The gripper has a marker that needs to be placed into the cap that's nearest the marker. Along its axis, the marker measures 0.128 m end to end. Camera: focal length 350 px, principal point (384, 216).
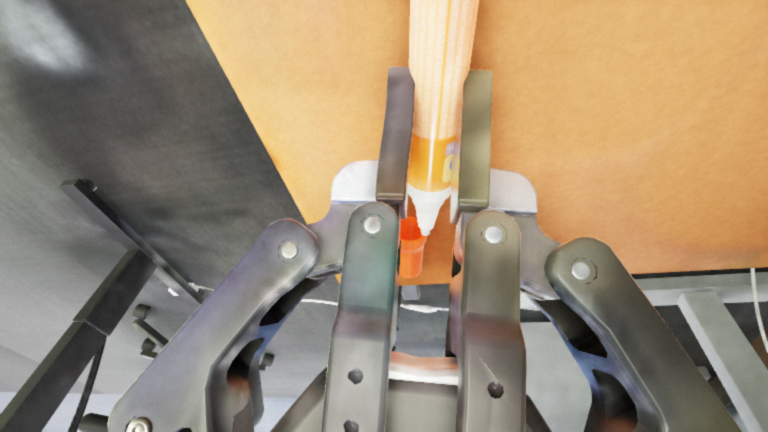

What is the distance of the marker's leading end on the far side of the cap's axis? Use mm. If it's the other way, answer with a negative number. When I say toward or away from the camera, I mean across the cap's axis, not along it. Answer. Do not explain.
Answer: -6.1
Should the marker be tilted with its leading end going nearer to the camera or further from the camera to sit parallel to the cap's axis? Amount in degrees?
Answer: nearer, 1°
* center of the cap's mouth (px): (410, 228)
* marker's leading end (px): (425, 233)
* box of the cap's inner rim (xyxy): [394, 218, 425, 240]
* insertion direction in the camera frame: [0.04, 0.71, 0.70]
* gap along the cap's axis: 4.1 mm
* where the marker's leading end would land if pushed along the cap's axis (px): (424, 240)
